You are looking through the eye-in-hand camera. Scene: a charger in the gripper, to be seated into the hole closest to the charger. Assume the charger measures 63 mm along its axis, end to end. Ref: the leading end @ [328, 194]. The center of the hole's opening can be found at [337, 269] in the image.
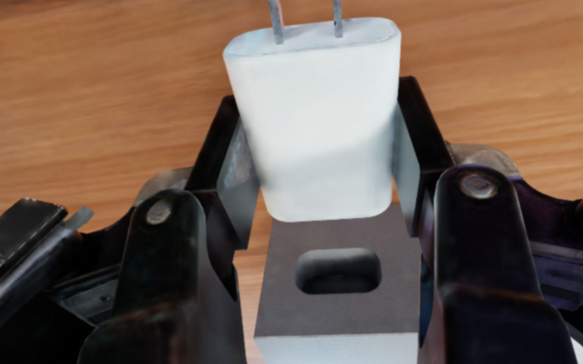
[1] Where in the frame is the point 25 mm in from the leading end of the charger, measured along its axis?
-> [320, 124]

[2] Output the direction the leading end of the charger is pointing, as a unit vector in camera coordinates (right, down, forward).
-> [0.11, 0.75, 0.65]

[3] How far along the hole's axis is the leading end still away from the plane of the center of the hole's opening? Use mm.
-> 57.8 mm

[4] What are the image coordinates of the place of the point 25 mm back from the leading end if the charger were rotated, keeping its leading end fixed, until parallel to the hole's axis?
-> [321, 126]

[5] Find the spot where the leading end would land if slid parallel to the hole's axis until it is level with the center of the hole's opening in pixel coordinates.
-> [338, 291]

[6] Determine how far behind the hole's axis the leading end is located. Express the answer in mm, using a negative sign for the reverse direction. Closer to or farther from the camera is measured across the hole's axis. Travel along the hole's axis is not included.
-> -11.3

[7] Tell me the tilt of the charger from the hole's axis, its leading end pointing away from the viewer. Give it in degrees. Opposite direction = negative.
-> -2

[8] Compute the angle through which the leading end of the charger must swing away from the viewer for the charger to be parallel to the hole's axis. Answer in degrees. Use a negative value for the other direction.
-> +2
